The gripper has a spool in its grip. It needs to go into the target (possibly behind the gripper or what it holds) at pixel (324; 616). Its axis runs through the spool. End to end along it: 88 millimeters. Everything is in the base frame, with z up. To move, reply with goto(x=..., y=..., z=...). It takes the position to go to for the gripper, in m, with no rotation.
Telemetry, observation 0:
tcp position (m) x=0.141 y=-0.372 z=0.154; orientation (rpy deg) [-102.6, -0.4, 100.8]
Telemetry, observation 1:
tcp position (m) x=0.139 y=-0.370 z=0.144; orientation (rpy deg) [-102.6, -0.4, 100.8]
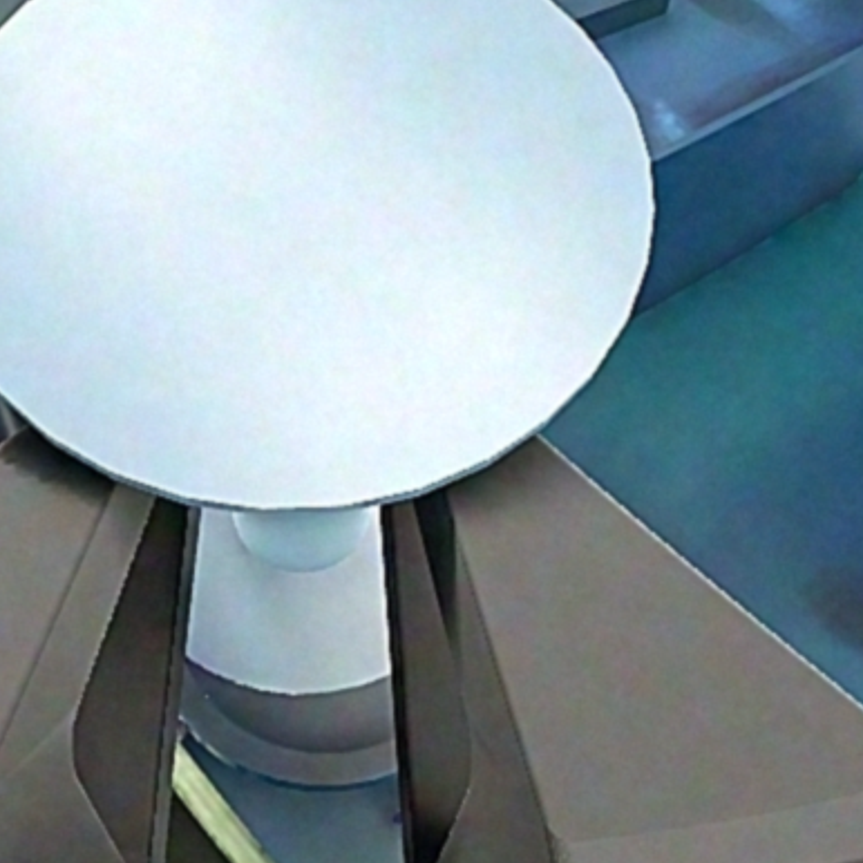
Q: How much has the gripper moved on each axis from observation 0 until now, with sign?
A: x=-0.002 y=0.002 z=-0.010
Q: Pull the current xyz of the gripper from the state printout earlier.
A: x=0.139 y=-0.370 z=0.144
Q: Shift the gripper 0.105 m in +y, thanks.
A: goto(x=0.139, y=-0.265, z=0.144)
